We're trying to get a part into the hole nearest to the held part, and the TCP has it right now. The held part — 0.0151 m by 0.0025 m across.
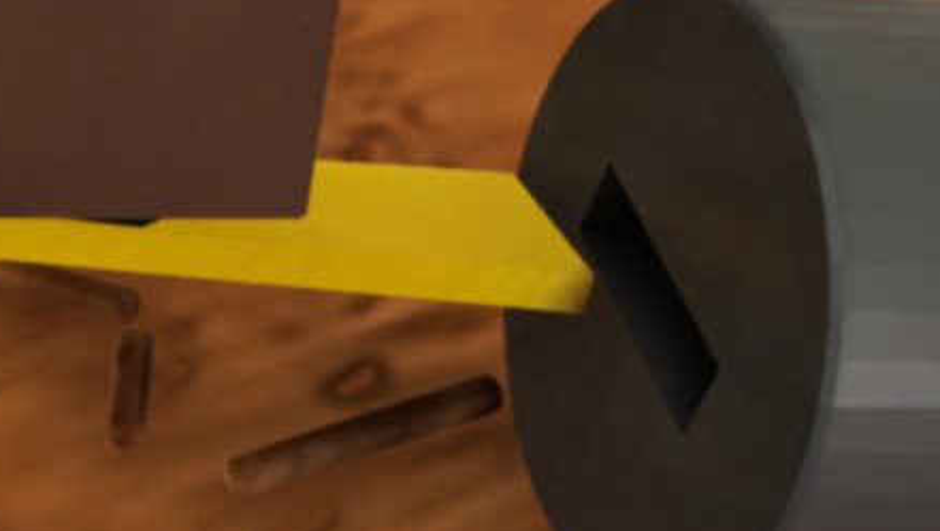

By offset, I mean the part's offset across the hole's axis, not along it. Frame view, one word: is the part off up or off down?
up

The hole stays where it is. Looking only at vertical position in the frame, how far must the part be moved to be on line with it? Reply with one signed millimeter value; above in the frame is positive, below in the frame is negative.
-3.1 mm

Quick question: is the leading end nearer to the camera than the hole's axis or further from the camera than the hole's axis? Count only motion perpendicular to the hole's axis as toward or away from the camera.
nearer

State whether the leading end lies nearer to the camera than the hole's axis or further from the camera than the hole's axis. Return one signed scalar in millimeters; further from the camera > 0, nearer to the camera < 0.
-1.2

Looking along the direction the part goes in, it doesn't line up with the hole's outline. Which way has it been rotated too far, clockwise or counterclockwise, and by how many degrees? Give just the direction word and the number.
counterclockwise 18

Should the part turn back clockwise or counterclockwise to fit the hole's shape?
clockwise

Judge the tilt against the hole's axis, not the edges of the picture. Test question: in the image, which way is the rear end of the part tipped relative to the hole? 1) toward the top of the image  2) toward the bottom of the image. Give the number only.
1

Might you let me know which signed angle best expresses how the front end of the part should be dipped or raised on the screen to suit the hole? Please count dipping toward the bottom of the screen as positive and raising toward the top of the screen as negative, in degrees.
-2°

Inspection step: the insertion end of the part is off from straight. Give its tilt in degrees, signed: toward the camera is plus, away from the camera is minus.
4°
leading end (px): (547, 240)
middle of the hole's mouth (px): (644, 294)
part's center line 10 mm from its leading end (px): (388, 227)
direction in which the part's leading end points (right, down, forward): [0.98, 0.08, 0.16]
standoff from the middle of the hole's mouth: 7.3 mm
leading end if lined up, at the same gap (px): (536, 291)
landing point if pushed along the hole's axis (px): (656, 243)
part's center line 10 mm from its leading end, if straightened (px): (393, 234)
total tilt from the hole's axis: 5°
